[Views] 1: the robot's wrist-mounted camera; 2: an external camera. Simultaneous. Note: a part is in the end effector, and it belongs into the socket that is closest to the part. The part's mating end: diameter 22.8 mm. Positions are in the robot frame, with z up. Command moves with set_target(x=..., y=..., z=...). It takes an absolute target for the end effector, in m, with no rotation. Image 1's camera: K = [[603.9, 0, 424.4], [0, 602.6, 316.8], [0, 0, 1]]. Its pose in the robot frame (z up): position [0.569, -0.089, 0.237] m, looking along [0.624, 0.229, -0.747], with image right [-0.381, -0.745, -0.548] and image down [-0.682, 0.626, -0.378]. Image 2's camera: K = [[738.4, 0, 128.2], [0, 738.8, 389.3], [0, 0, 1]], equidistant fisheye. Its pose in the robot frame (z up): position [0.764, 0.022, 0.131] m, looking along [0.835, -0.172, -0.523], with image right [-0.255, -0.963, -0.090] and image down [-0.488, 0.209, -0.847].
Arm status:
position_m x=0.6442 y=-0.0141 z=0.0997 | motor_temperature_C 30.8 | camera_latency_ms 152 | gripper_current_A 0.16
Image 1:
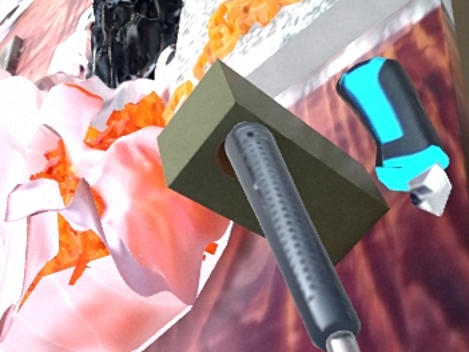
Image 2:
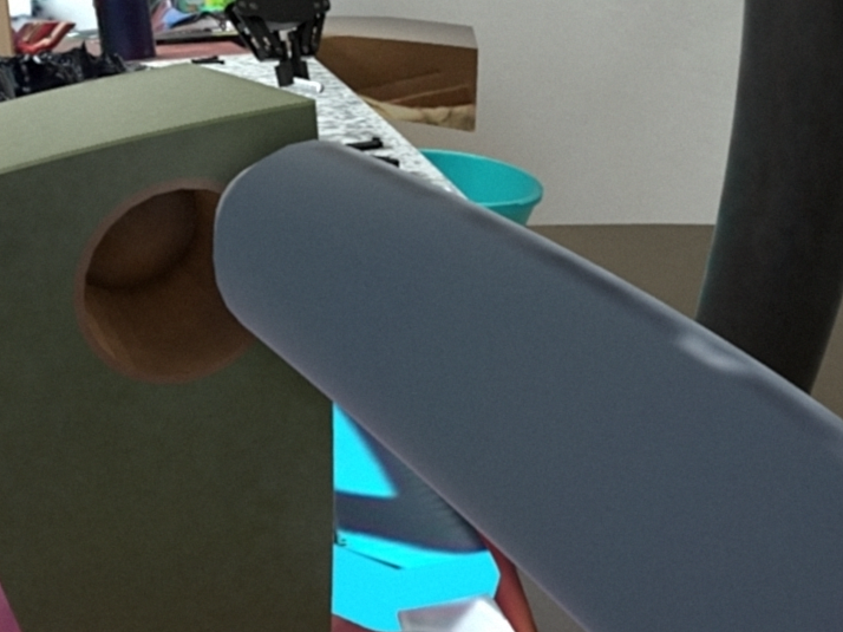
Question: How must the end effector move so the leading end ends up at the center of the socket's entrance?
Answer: set_target(x=0.6475, y=-0.0038, z=0.0912)
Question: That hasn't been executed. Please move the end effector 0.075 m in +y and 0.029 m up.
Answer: set_target(x=0.6442, y=0.0609, z=0.1287)
